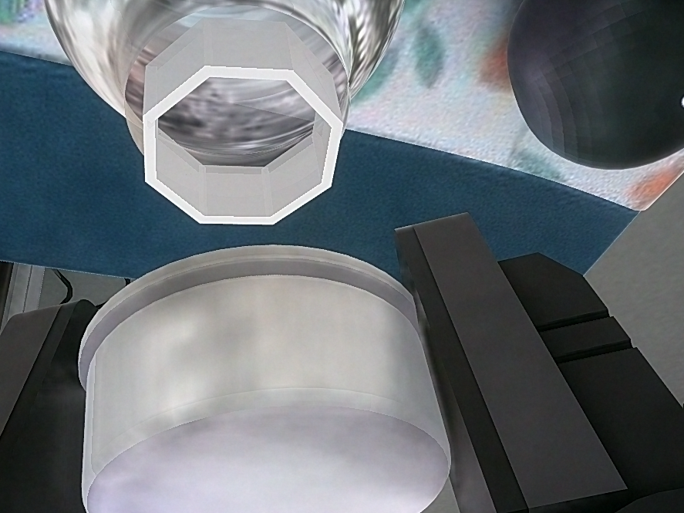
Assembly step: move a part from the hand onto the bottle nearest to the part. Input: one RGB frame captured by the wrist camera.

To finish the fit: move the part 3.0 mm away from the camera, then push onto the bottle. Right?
Not yet. Swing the part's tail end 2.5° toward the camera, pivoting on its leading end. Then make that move, and guide it straight on.

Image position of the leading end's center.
(256, 360)

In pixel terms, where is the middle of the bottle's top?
(242, 153)

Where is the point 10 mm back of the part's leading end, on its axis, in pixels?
(265, 458)

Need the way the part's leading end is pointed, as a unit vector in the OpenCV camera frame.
[-0.11, -0.77, 0.62]

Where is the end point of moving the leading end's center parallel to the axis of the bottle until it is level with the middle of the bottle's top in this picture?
(236, 133)

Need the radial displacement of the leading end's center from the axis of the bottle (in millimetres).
3.0
